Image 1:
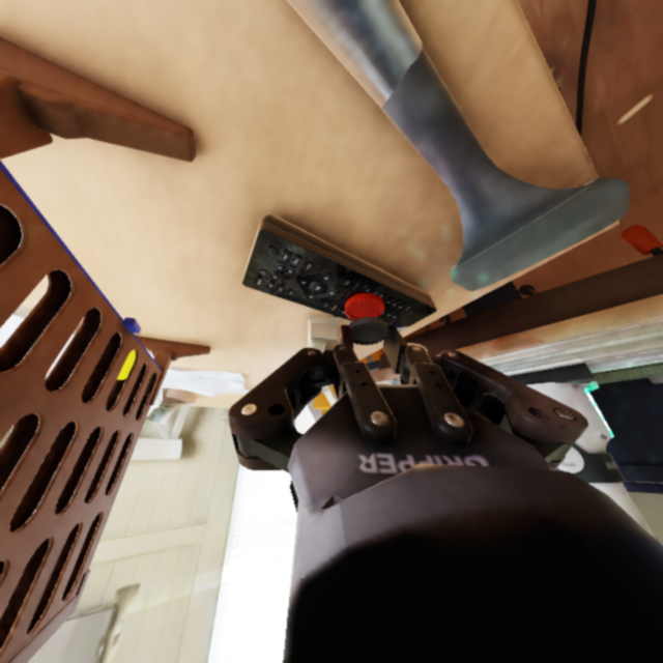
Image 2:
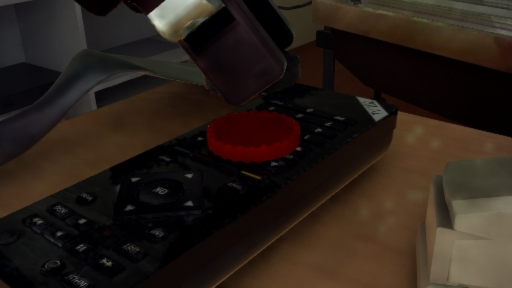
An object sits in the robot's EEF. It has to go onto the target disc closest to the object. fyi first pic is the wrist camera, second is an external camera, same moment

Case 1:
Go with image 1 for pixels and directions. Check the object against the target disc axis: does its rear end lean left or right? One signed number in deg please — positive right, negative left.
-1

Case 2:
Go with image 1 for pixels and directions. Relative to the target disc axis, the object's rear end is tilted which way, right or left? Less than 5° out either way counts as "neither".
neither

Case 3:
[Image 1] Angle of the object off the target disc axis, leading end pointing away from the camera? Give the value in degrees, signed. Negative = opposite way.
4

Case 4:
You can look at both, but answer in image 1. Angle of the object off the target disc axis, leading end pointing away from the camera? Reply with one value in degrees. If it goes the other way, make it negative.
4
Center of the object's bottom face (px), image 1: [367, 328]
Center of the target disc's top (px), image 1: [364, 311]
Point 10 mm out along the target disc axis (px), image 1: [365, 321]
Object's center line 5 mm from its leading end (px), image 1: [367, 334]
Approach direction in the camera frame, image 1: [-0.02, -0.87, 0.49]
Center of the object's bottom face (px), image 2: [252, 80]
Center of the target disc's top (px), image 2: [253, 126]
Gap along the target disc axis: 17.2 mm
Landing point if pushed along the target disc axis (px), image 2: [253, 126]
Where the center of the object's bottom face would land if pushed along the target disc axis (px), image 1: [365, 311]

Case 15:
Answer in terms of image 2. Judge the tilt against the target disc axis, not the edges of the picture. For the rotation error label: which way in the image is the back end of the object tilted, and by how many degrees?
Left, 4°

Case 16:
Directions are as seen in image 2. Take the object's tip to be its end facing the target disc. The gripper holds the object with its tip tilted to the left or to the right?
The tip is tilted to the right.
